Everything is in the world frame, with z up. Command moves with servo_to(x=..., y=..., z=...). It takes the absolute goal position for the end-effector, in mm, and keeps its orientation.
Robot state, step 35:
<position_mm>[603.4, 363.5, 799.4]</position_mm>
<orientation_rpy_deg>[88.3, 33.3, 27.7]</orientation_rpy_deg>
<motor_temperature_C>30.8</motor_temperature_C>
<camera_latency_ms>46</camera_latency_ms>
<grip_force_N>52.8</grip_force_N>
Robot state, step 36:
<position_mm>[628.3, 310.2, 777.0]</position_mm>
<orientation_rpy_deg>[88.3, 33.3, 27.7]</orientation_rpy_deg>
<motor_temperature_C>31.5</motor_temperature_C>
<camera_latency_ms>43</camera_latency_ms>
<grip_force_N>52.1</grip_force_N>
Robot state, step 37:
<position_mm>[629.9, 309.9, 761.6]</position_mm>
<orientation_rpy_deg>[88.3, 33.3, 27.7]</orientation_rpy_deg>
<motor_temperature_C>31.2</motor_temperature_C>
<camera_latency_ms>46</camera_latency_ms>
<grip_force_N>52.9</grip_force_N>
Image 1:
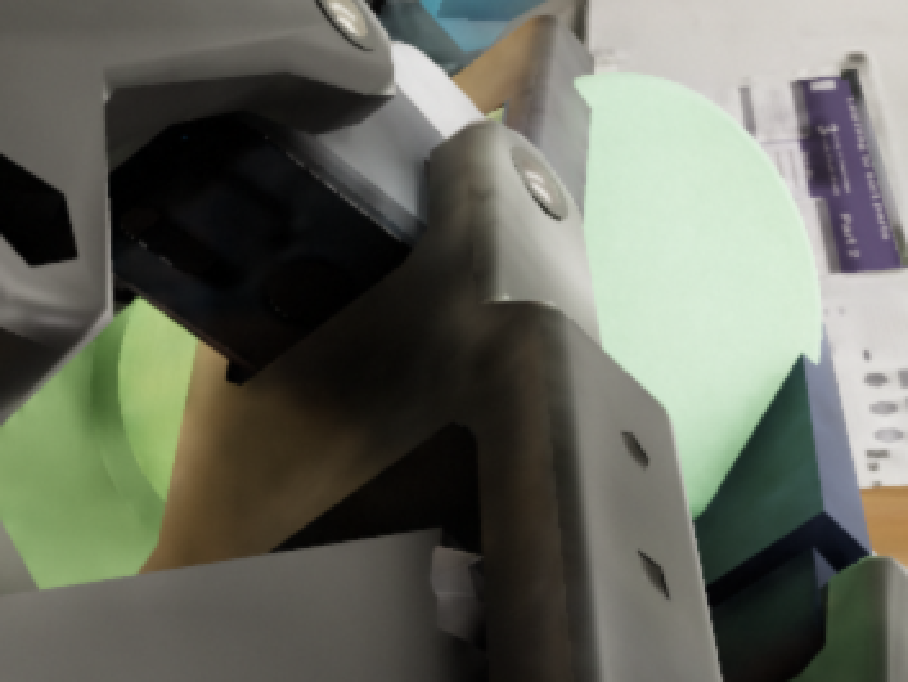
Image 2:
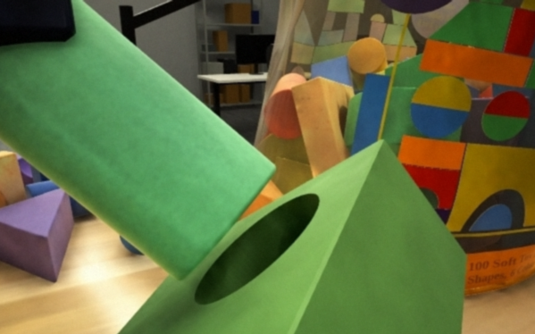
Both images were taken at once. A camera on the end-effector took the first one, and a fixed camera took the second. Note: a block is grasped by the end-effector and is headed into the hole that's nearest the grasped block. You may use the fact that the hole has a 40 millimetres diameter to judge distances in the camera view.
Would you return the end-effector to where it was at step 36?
servo_to(x=628.3, y=310.2, z=777.0)
